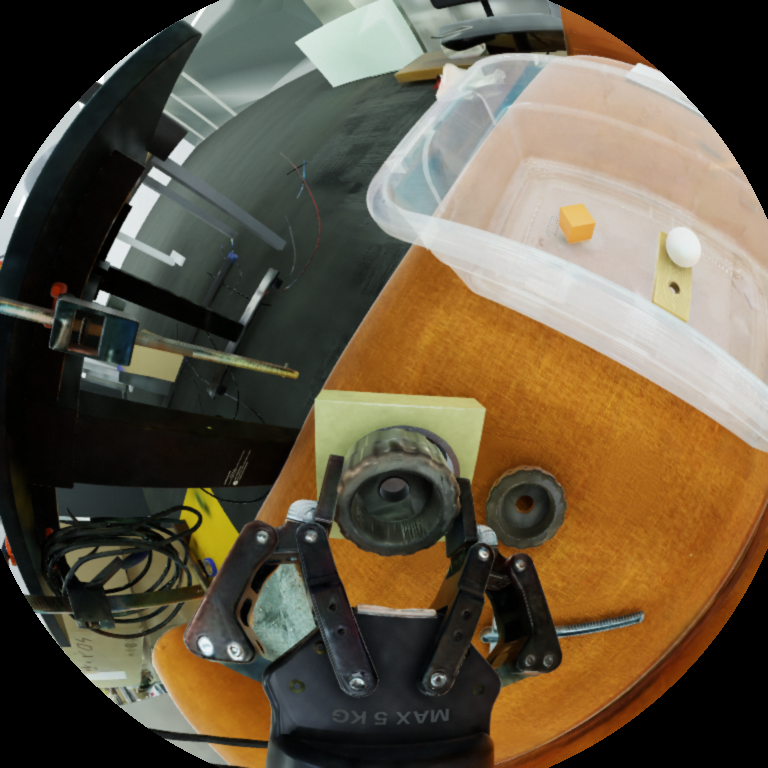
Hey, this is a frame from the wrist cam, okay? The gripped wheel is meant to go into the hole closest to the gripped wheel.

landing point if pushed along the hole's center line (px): x=392, y=469
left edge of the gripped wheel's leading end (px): x=338, y=485
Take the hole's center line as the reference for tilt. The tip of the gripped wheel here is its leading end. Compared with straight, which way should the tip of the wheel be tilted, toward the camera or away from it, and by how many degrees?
Toward the camera, 4°
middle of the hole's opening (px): x=400, y=481
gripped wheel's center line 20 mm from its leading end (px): x=395, y=499
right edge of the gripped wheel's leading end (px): x=447, y=473
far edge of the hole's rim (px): x=404, y=522
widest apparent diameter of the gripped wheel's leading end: 110 px
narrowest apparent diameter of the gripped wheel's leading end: 95 px
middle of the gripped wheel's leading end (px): x=393, y=480
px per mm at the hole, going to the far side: 1.4
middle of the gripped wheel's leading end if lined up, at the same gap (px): x=401, y=492
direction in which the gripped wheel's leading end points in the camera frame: [-0.03, -0.16, 0.99]
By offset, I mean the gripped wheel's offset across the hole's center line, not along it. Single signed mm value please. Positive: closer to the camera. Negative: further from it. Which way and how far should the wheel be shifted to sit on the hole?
-8.8
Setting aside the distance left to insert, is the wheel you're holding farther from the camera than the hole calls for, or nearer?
Nearer
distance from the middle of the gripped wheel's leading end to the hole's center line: 9.7 mm
